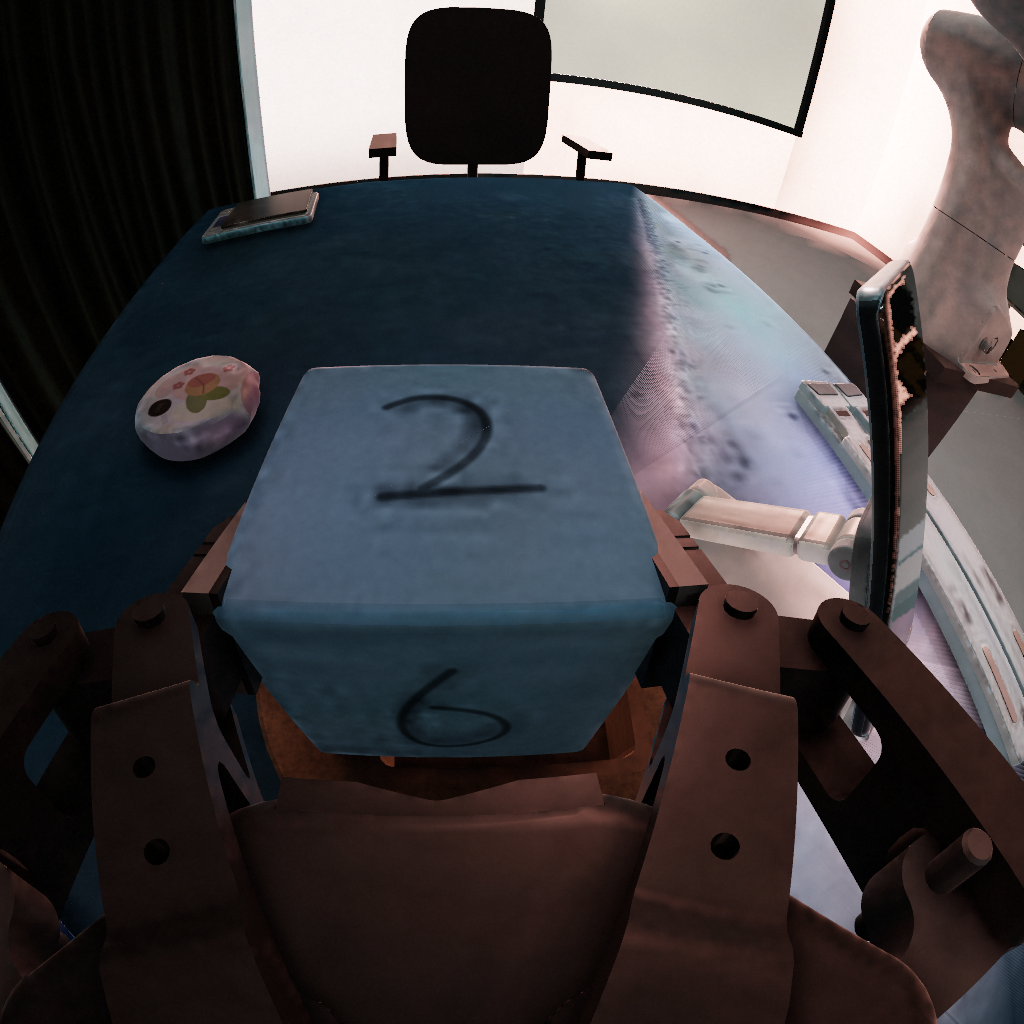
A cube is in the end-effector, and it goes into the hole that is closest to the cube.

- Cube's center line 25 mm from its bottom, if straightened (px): (444, 596)
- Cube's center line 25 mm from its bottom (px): (445, 587)
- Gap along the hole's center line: 8.1 mm
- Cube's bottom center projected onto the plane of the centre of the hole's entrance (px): (449, 648)
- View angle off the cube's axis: 30°
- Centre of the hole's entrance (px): (502, 646)
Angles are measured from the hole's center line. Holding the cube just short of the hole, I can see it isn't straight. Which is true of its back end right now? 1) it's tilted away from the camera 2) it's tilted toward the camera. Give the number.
1
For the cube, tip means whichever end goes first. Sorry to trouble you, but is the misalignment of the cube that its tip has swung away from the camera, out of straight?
No
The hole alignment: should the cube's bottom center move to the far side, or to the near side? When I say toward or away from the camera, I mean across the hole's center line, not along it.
Far side
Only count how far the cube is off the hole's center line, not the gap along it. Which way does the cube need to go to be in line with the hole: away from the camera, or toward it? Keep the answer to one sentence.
It needs to go away from the camera.
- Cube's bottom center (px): (448, 637)
